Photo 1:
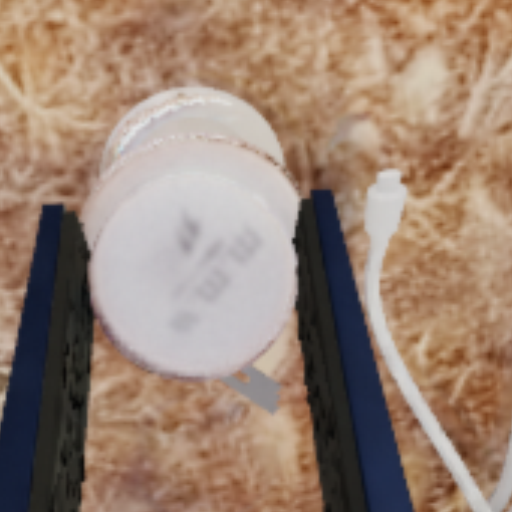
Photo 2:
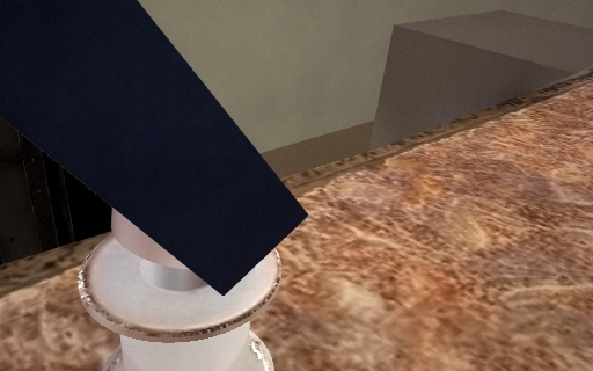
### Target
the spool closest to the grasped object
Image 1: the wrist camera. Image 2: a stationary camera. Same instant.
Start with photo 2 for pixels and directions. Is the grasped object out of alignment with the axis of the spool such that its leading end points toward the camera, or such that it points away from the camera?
toward
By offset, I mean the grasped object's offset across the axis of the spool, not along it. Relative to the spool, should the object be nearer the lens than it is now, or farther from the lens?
Nearer
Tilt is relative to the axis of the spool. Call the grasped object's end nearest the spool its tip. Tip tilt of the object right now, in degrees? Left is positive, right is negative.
+9.3°
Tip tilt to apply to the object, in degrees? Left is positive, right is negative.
-9.3°
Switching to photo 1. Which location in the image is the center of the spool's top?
(196, 248)
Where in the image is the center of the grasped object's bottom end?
(194, 261)
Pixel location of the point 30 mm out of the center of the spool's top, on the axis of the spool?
(200, 332)
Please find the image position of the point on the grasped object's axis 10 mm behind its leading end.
(193, 279)
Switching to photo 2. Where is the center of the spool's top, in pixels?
(183, 264)
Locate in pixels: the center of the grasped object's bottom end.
(190, 228)
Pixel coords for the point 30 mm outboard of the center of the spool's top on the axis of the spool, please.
(178, 163)
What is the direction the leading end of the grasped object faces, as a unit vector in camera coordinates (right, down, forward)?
[-0.20, 0.91, 0.37]
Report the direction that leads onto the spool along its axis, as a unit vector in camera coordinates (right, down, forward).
[-0.06, 0.88, 0.48]
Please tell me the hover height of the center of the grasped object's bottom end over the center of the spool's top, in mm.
10.2 mm
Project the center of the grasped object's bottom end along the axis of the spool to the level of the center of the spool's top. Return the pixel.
(191, 260)
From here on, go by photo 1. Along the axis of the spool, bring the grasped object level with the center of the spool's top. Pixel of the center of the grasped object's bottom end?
(193, 238)
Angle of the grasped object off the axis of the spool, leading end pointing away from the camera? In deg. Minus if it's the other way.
10.3
